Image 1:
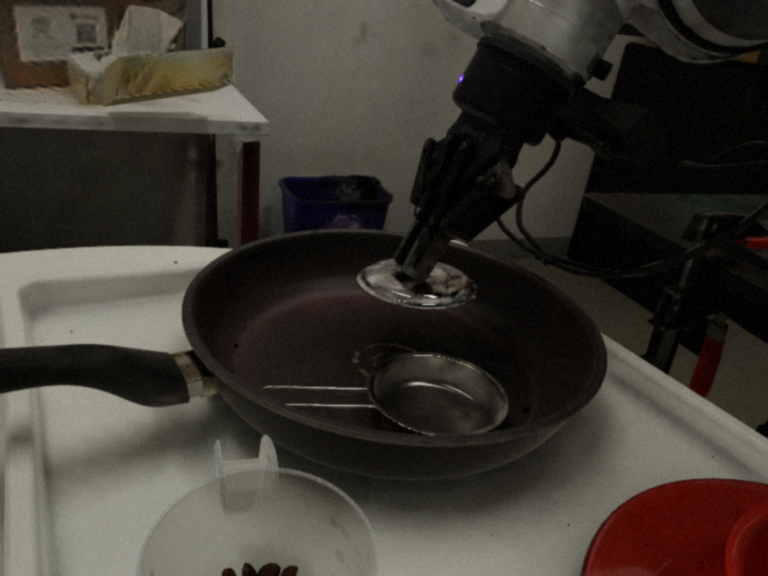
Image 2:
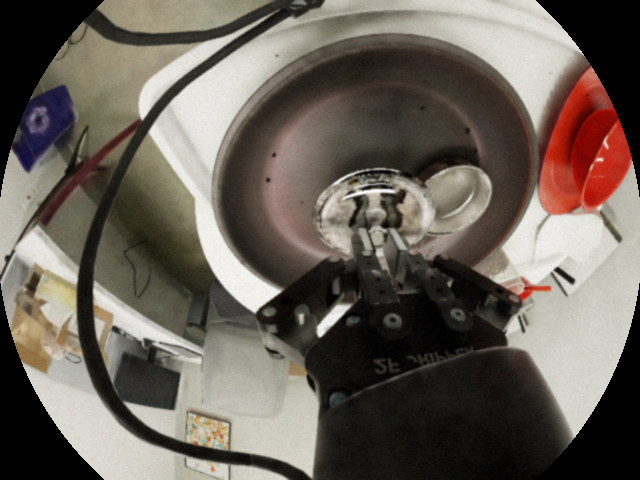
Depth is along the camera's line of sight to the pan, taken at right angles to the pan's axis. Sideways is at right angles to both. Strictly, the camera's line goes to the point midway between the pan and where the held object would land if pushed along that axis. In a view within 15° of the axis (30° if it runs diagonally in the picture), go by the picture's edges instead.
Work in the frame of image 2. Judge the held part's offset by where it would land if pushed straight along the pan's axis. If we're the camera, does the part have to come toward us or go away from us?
away from us
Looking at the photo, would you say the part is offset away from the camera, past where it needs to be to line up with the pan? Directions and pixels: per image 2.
No
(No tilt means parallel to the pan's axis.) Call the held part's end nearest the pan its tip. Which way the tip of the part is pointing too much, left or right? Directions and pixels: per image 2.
It points too much to the right.
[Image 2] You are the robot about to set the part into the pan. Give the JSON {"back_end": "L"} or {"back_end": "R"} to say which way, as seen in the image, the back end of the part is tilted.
{"back_end": "L"}
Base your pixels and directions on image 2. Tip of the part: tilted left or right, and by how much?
Right by 4.3°
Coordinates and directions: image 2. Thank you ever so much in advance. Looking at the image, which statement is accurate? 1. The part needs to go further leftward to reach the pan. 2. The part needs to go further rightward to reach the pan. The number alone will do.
2
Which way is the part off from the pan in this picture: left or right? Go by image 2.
left
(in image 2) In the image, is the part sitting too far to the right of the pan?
No
